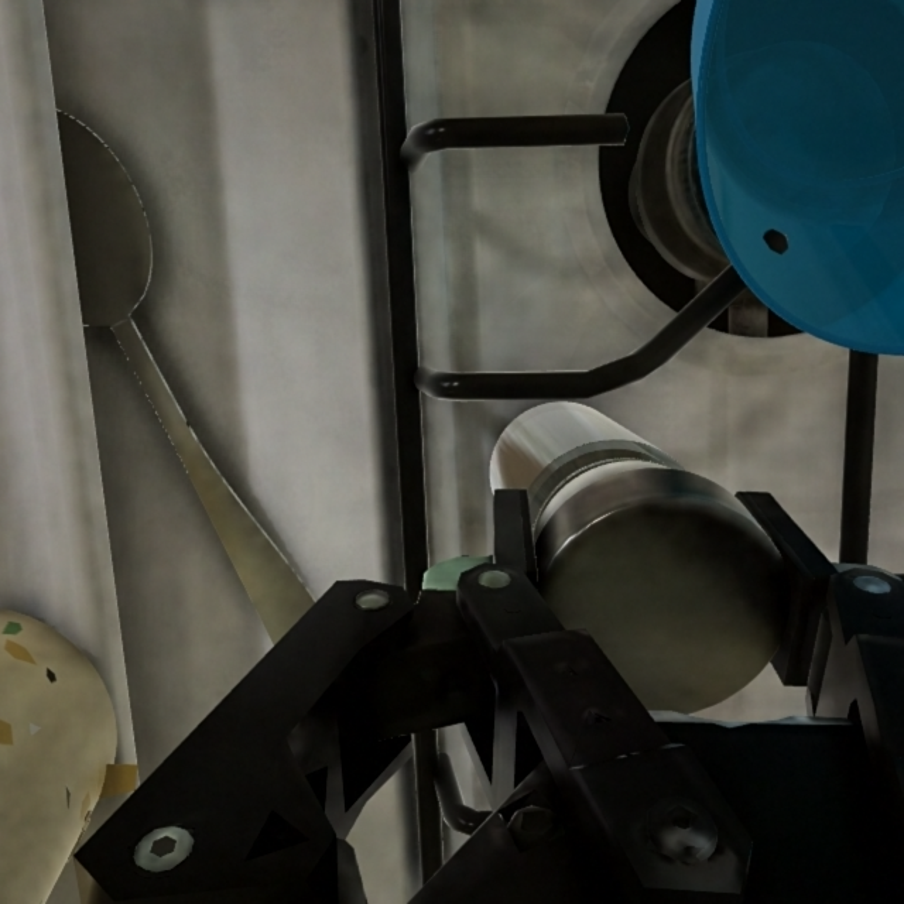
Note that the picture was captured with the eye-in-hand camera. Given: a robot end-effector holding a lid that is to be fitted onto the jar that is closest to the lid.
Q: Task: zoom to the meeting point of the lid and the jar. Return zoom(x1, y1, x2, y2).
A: zoom(440, 410, 860, 830)
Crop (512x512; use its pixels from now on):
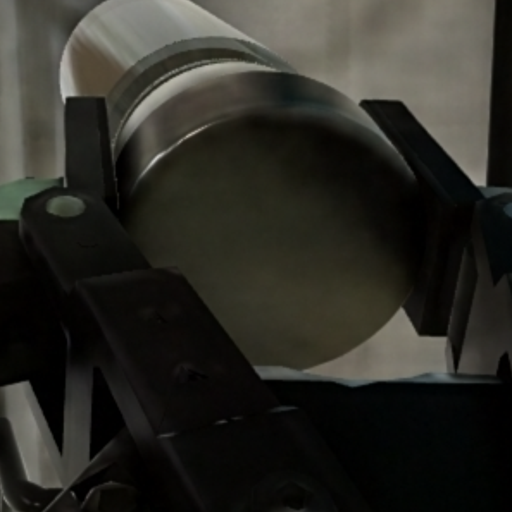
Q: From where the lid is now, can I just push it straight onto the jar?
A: No. Tilt the lid's tail end 2° right and 10° toward the top of the picture, pivoting on its leading end. Then guide it straight on.
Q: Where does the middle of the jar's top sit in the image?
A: [237, 189]
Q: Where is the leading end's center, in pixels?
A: [249, 201]
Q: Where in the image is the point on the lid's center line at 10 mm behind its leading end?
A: [264, 235]
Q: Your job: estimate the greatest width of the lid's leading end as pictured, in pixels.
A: 291
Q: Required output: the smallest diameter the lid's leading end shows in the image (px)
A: 249
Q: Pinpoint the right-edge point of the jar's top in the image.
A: [360, 188]
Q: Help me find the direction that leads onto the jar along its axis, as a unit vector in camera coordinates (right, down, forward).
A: [-0.02, -0.18, 0.98]
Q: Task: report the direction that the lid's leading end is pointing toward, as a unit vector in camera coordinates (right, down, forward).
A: [0.02, -0.35, 0.94]
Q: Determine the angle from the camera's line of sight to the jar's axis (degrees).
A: 23
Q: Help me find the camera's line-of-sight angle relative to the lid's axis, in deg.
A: 31
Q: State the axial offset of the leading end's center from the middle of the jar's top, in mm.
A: 6.3
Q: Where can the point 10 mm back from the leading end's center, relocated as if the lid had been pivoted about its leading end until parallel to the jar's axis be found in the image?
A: [267, 224]
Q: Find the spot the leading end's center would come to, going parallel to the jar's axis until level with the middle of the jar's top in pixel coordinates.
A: [239, 188]
